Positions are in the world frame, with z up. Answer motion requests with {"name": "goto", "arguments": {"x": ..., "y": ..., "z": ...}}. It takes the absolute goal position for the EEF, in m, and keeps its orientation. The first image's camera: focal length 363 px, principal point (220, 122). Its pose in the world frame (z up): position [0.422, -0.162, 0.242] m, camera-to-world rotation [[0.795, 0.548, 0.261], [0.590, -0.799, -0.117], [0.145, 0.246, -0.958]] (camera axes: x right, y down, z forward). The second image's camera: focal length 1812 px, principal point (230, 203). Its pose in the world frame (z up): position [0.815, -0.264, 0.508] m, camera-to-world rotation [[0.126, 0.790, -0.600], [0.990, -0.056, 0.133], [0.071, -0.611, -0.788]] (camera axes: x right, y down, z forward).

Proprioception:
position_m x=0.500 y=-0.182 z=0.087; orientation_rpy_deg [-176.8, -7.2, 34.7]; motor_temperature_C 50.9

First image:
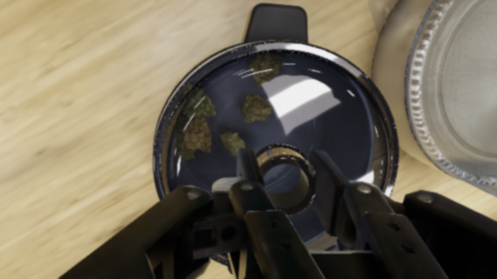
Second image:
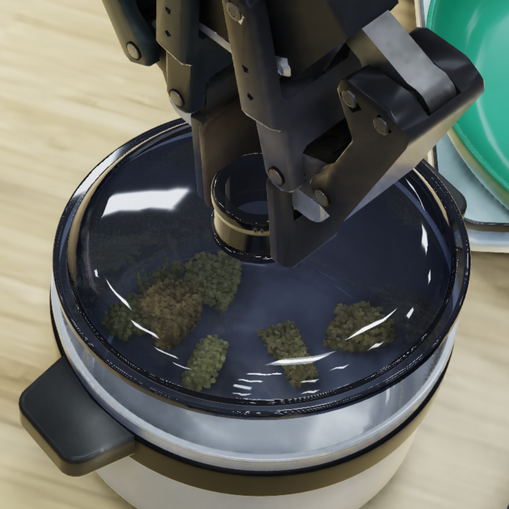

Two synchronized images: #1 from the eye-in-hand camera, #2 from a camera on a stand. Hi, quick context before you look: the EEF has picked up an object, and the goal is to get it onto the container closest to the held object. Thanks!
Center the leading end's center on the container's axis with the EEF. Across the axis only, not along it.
{"name": "goto", "arguments": {"x": 0.501, "y": -0.182, "z": 0.087}}
